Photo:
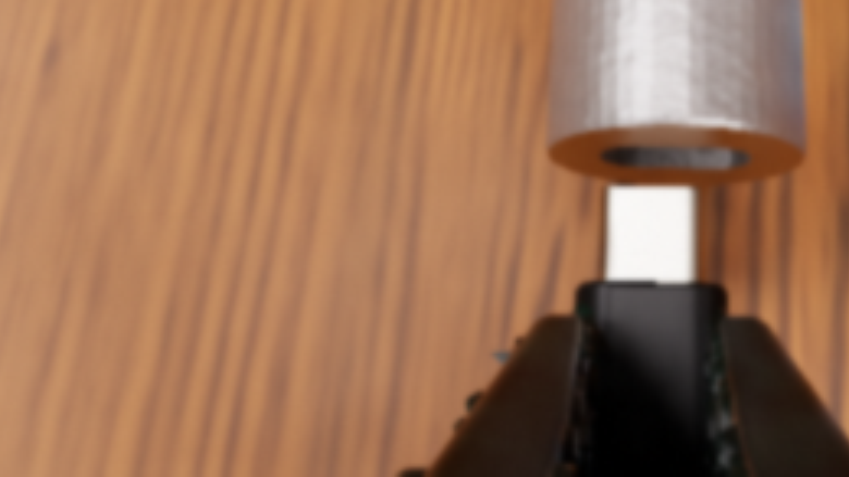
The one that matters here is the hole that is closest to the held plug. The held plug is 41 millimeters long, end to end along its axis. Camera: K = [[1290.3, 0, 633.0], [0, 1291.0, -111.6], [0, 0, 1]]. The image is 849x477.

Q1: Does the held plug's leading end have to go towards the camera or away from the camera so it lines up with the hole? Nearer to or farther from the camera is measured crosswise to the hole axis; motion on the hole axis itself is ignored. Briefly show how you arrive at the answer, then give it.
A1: Leading end at [652, 189], hole at [675, 157]
Gap along the axis ≈ 3.4 mm
Pushed straight in, it lands at [653, 147]
Its miss has a component of 9.7 px towards the camera
Scale that way ≈ 2.92 px/mm
Offset = 9.7 / 2.92 = 3.3 mm
Answer: Away
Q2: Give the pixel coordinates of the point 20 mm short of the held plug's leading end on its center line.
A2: [649, 460]
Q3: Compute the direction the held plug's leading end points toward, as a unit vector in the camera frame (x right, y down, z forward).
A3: [0.02, -0.92, 0.40]
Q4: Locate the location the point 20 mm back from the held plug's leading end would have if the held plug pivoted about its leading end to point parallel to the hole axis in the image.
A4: [647, 460]
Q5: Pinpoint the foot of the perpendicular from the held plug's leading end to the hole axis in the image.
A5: [675, 198]
